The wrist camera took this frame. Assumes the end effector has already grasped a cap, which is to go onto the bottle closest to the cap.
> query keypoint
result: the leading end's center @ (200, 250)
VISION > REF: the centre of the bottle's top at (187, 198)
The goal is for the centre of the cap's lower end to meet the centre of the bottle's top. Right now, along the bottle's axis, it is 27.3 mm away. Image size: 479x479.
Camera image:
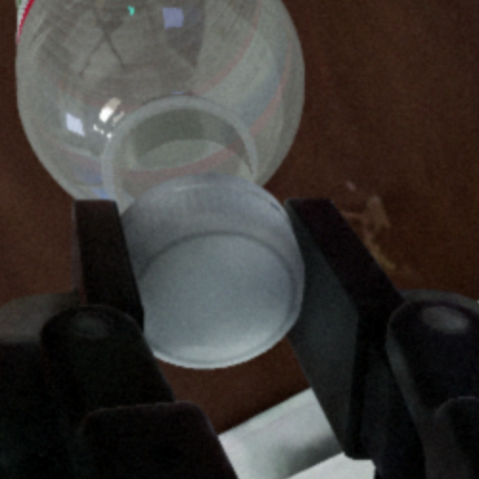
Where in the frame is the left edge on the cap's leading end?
(109, 272)
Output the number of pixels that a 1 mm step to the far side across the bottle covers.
4.7
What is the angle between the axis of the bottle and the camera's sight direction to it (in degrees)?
33°
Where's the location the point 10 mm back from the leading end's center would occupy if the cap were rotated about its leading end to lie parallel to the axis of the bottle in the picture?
(210, 290)
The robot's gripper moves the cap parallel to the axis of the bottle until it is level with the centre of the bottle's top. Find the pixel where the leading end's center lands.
(178, 161)
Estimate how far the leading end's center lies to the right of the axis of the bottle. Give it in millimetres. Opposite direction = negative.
0.0
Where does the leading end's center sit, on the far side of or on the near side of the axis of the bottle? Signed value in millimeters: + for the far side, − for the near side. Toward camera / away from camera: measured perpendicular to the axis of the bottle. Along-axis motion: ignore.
-8.1
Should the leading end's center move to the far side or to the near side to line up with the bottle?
Far side
